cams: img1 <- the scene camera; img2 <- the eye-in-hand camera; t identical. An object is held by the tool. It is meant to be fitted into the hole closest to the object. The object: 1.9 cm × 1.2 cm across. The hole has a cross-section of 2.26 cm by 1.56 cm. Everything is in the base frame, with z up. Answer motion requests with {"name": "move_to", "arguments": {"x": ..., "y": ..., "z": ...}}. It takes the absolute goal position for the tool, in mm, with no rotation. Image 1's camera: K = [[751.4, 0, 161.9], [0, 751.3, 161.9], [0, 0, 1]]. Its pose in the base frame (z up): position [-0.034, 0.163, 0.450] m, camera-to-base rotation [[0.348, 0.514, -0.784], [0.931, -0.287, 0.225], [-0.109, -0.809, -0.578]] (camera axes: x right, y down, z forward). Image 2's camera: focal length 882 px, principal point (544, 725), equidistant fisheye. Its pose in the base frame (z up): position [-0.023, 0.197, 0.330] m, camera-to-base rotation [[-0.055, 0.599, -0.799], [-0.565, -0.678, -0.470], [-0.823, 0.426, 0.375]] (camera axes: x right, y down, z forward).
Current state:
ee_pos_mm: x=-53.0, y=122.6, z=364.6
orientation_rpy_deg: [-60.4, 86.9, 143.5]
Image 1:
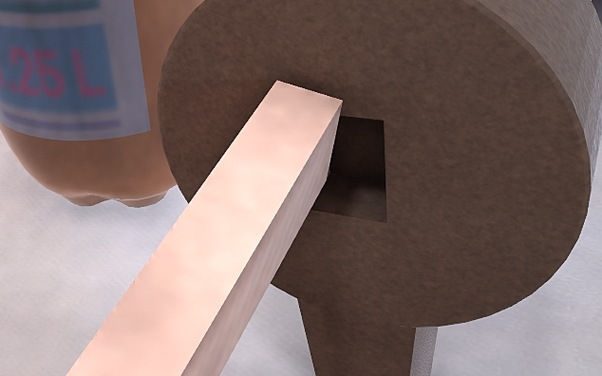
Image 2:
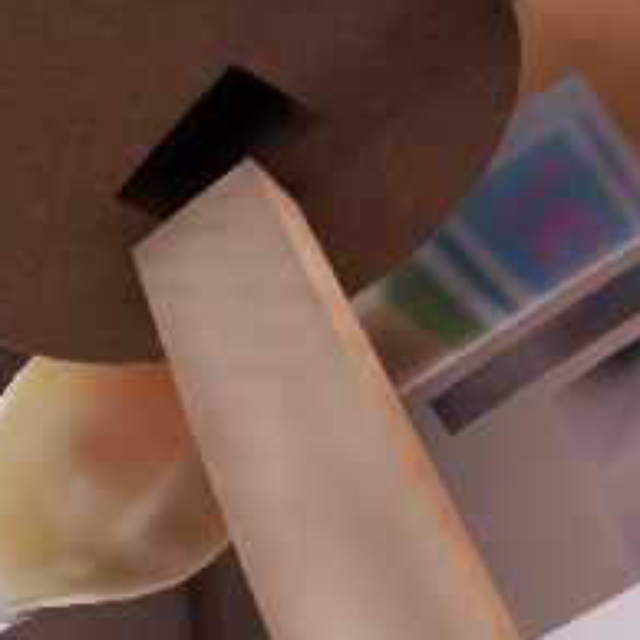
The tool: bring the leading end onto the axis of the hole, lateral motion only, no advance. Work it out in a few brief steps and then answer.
Now at x=-53.0, y=122.6, z=364.6
Move by x=5.5, y=4.6, z=-7.6
x: -53.0 + 5.5 = -47.5
y: 122.6 + 4.6 = 127.2
z: 364.6 - 7.6 = 357.0
=> {"name": "move_to", "arguments": {"x": -47.5, "y": 127.2, "z": 357.0}}
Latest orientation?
[-60.4, 86.9, 143.5]
